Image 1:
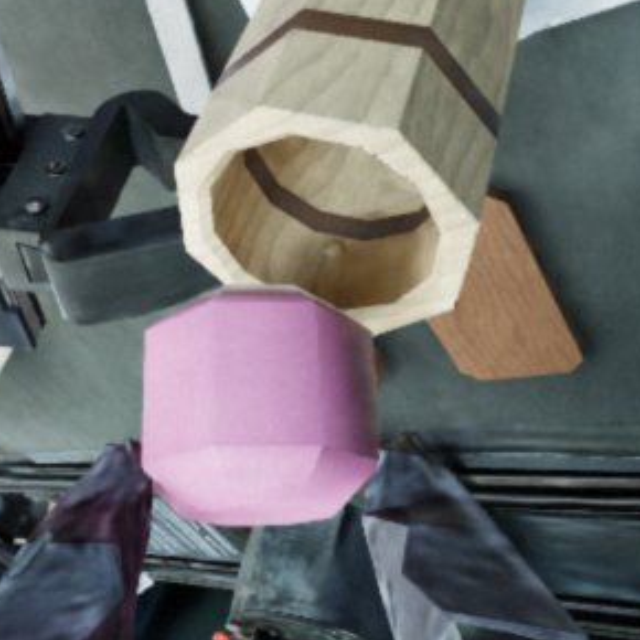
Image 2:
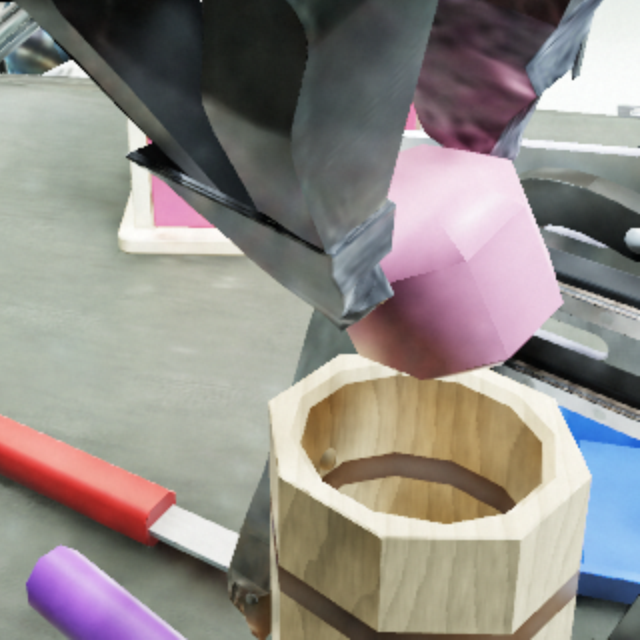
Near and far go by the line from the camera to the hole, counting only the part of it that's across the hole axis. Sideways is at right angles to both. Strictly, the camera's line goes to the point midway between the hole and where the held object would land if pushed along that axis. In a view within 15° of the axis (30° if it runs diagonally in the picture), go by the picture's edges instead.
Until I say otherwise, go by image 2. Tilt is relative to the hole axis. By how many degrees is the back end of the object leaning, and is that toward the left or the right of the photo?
21°, toward the left.
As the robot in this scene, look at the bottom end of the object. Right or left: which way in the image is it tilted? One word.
right
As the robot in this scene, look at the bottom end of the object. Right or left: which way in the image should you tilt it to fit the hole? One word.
left
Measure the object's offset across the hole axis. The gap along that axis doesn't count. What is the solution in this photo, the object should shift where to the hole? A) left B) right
A
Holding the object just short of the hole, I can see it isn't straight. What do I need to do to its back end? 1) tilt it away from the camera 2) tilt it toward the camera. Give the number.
1
